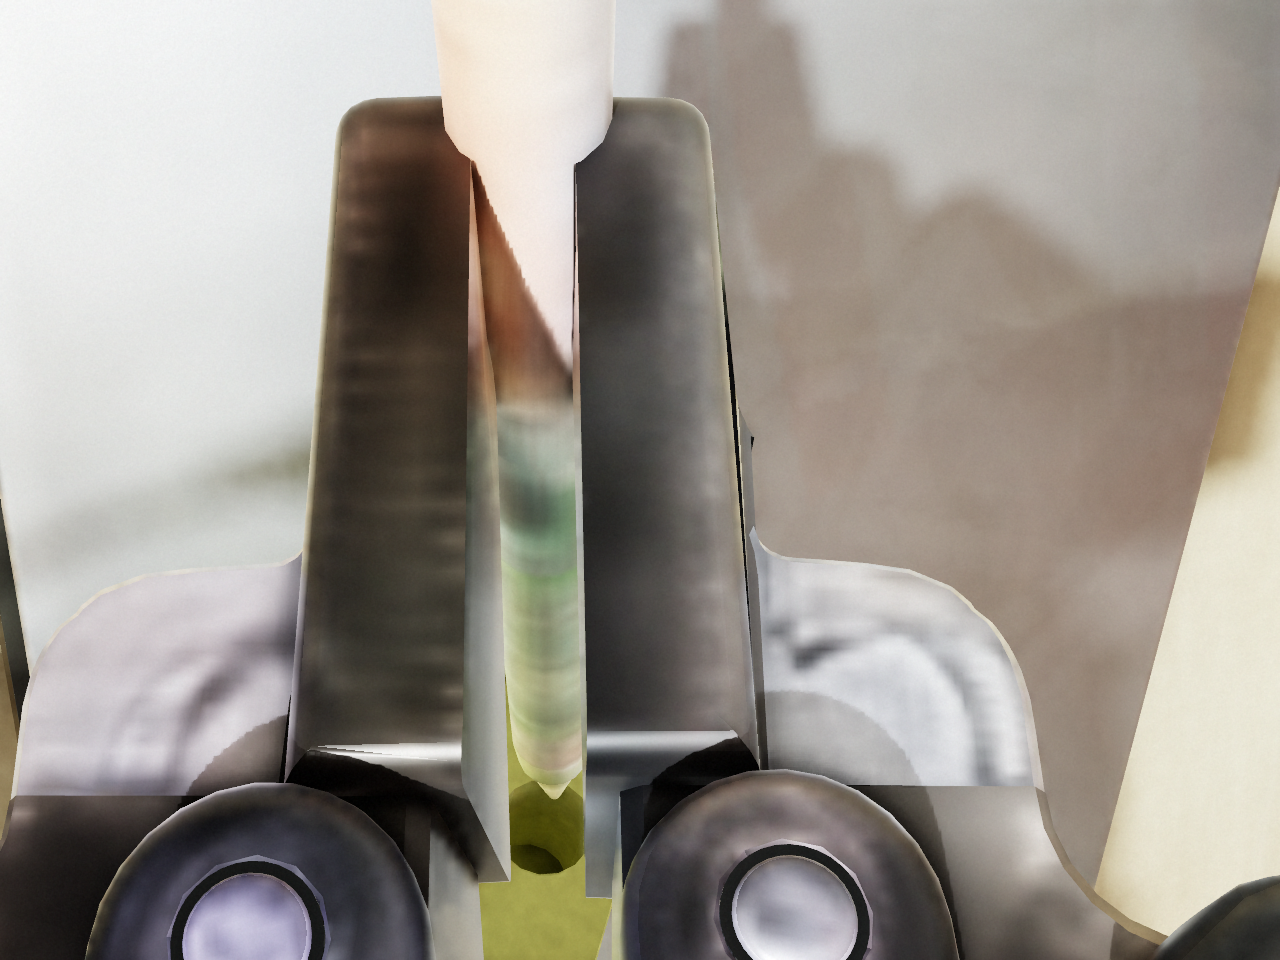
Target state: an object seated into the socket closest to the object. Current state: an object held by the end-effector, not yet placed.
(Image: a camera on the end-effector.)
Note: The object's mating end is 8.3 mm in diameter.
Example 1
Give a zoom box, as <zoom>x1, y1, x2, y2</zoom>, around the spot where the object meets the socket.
<zoom>410, 650, 720, 960</zoom>
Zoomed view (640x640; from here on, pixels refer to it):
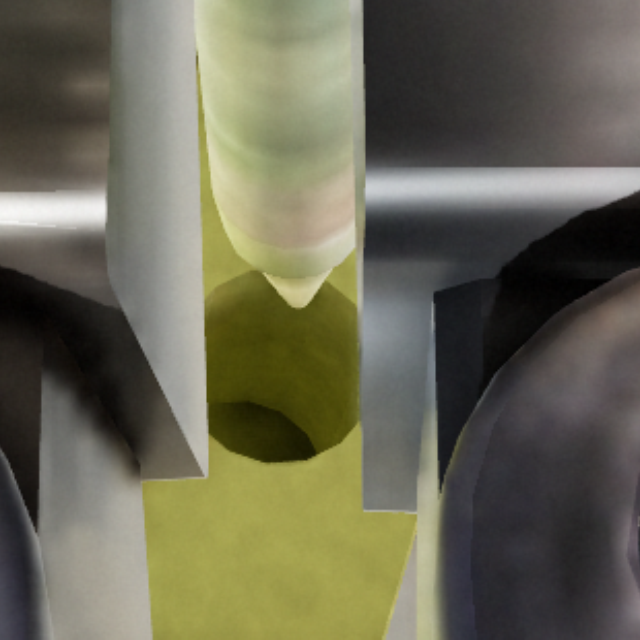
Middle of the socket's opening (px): (278, 363)
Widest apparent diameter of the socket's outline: 201 px
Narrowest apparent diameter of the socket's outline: 192 px
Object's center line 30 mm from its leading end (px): (291, 98)
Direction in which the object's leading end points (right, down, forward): [-0.04, 0.50, 0.86]
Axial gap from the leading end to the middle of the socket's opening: 36 mm
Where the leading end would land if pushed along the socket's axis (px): (240, 477)
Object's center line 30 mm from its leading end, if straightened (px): (364, 90)
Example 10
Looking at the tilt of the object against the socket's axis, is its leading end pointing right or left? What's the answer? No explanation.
Right
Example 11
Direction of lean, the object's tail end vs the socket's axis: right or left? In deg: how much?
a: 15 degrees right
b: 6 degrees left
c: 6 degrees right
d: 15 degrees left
b
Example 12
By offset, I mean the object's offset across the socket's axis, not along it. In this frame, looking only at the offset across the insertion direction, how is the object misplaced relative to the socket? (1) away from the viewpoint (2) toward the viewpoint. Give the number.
2
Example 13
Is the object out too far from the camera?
No
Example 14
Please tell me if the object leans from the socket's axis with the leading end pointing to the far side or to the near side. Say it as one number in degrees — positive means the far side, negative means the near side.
3
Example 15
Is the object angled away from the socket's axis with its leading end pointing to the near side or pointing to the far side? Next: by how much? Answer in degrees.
Far side, 3 degrees
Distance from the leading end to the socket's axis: 8 mm
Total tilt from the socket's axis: 7 degrees
